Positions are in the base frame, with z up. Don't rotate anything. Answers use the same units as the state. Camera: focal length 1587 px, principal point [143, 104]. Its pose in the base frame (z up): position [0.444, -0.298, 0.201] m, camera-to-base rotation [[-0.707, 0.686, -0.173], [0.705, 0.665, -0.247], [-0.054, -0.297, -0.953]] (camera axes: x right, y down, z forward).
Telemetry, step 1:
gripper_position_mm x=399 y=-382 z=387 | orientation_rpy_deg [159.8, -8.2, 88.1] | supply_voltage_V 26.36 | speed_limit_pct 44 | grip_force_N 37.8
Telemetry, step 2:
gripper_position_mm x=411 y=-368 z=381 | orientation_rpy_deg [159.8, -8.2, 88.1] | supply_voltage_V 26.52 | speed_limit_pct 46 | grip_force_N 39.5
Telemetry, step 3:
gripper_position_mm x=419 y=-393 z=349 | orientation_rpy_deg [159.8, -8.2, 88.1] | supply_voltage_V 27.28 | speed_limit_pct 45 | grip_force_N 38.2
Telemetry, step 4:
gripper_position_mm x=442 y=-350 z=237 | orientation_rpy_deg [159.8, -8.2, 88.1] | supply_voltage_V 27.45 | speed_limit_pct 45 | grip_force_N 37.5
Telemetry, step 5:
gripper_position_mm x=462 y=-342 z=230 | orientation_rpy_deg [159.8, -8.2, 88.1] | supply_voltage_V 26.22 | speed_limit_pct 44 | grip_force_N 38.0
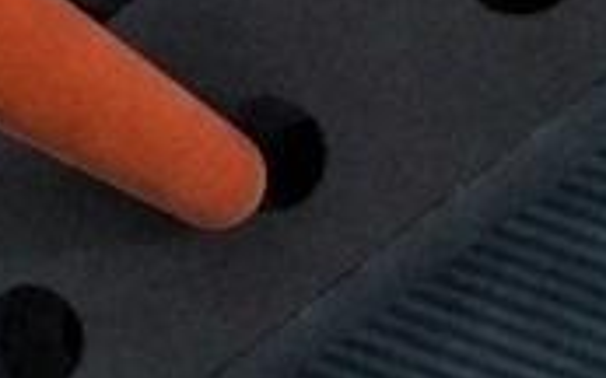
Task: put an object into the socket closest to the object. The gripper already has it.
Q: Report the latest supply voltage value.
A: 26.22 V
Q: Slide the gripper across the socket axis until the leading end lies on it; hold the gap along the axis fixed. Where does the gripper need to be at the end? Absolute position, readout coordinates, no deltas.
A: x=458 y=-341 z=231
